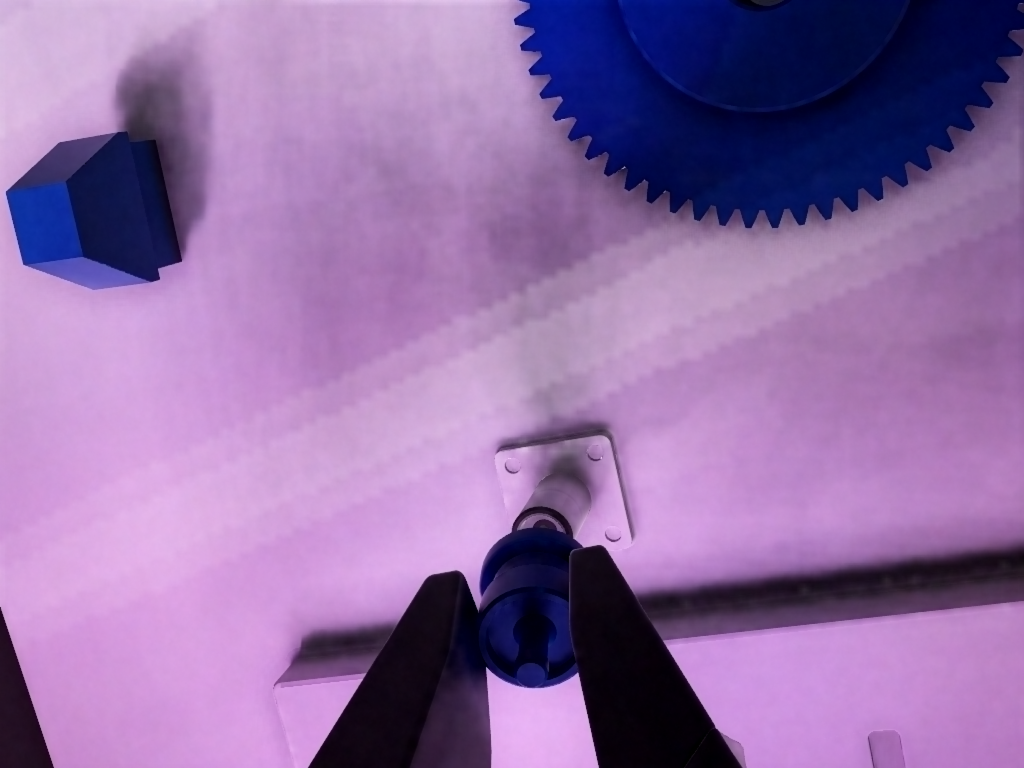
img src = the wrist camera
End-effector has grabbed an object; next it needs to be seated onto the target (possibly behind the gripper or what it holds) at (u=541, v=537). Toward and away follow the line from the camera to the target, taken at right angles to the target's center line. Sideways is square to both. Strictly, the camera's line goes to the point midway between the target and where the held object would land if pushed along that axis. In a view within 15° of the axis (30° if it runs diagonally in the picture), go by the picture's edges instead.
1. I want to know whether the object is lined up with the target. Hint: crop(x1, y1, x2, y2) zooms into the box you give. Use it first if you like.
crop(420, 440, 690, 710)
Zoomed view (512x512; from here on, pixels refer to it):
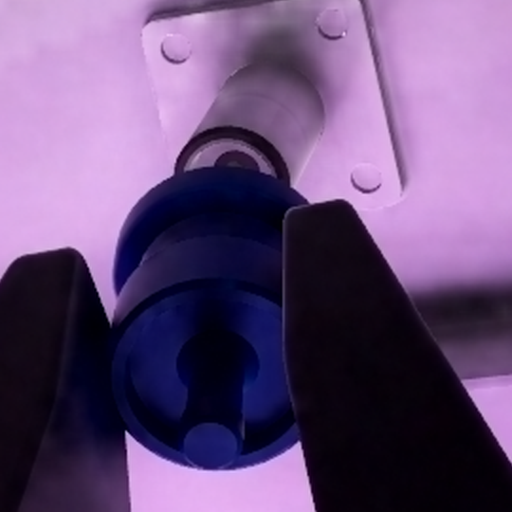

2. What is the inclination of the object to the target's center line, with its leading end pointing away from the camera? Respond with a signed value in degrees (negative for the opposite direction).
0

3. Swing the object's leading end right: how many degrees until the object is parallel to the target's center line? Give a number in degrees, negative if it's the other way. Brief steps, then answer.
Leading end at (224, 258)
20 mm back along its center line: (213, 424)
If it were straight, that would be at (154, 393)
The difference has a component of 67.0 px right
At about 17.17 px/mm, that's 67.0 / 17.17 = 3.9 mm
Its tail end leans asin(3.9 / 20) = 11° that way, so its leading end points left
Final answer: 11

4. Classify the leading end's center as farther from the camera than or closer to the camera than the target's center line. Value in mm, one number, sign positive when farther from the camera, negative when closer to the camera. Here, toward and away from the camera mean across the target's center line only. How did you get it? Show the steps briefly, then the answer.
Leading end at (224, 258), target at (230, 185)
Gap along the axis ≈ 8.1 mm
Pushed straight on, it lands at (248, 212)
Its miss has a component of 14.9 px farther from the camera
Scale that way ≈ 13.01 px/mm
Offset = 14.9 / 13.01 = 1.1 mm
Final answer: 1.1

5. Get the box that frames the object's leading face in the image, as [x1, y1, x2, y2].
[116, 161, 334, 352]

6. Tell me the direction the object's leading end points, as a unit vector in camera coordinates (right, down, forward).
[0.06, -0.34, 0.94]

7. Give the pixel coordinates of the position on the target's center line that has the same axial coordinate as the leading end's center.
(205, 229)
